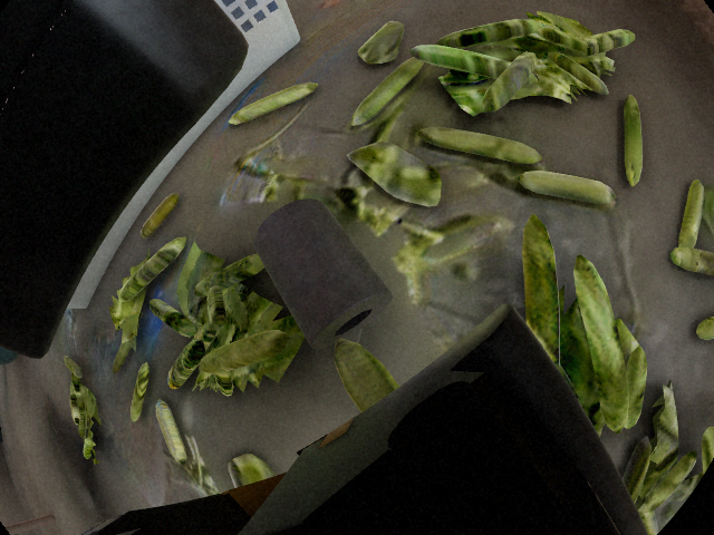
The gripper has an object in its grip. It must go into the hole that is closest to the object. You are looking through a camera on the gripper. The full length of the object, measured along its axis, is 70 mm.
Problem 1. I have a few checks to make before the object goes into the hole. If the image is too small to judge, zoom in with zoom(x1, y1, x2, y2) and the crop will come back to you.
zoom(250, 260, 410, 420)
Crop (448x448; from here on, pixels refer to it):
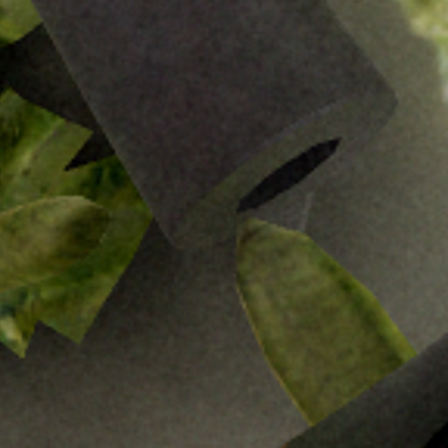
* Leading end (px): (244, 223)
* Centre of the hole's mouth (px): (288, 176)

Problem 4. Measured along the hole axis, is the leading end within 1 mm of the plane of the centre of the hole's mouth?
No
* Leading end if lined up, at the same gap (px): (301, 195)
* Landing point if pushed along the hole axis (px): (230, 202)

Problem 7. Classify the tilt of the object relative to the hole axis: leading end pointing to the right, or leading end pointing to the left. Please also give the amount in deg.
1.1° left

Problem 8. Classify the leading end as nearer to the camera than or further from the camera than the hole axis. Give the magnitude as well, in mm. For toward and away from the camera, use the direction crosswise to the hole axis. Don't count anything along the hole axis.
4.7 mm nearer

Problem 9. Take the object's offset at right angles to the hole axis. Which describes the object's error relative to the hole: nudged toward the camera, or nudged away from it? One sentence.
It's nudged toward the camera.
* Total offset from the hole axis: 8.4 mm
